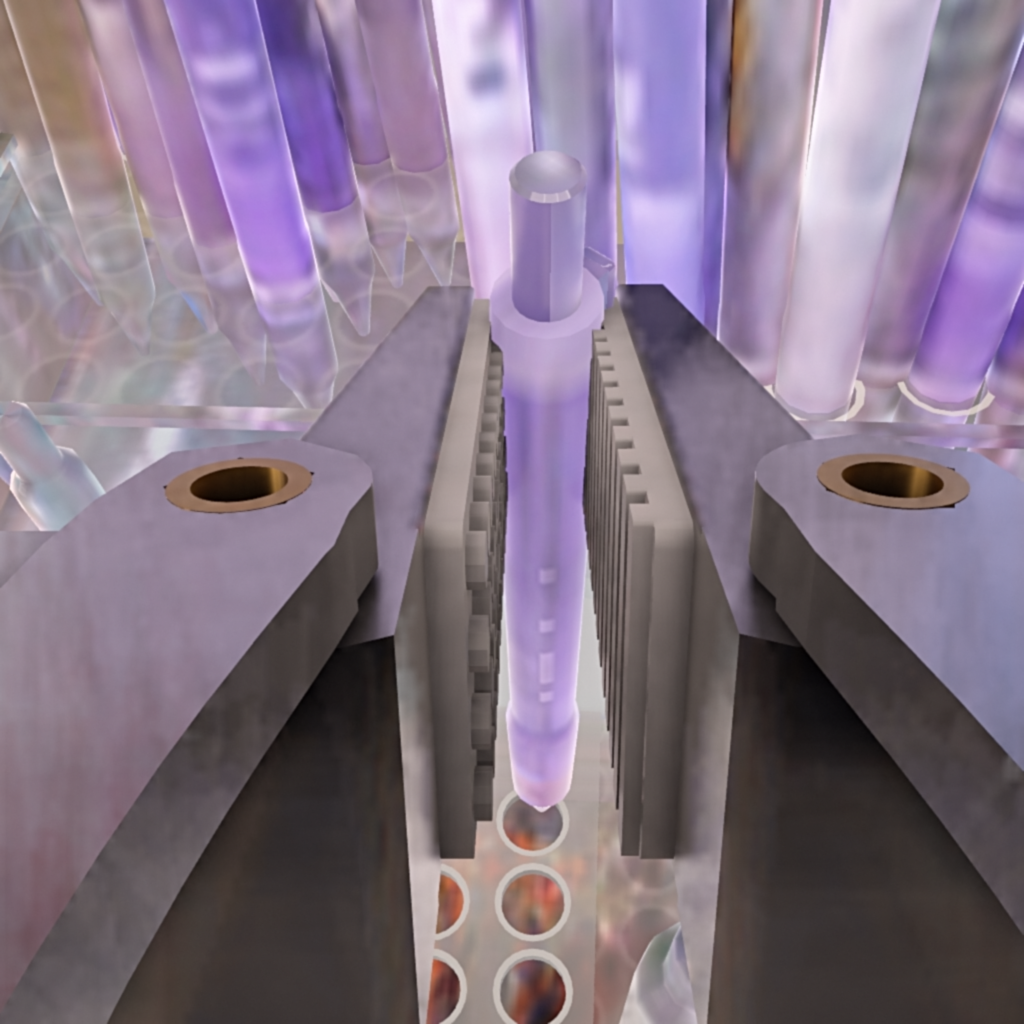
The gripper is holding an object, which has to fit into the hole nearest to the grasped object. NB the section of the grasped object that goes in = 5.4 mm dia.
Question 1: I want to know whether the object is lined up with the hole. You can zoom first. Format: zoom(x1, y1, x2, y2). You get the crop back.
zoom(470, 750, 620, 900)
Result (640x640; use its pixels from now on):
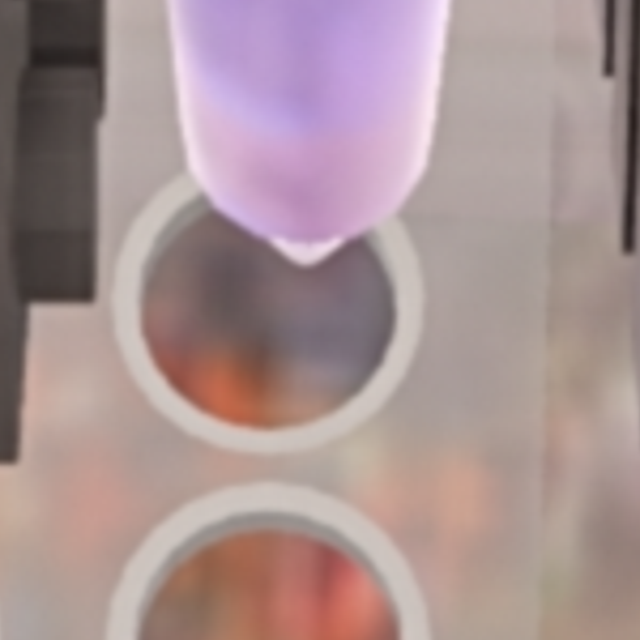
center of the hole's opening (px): (268, 298)
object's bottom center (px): (305, 249)
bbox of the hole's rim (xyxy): [137, 171, 398, 428]
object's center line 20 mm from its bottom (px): (307, 87)
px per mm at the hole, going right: 22.6
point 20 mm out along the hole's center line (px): (260, 128)
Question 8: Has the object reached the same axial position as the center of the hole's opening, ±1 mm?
yes
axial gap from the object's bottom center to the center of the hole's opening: 0.7 mm
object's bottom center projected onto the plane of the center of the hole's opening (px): (306, 255)
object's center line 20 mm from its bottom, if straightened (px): (301, 75)
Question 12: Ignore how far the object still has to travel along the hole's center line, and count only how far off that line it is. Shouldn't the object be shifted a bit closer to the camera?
Yes
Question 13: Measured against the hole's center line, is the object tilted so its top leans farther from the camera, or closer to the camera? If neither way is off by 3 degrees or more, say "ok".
ok
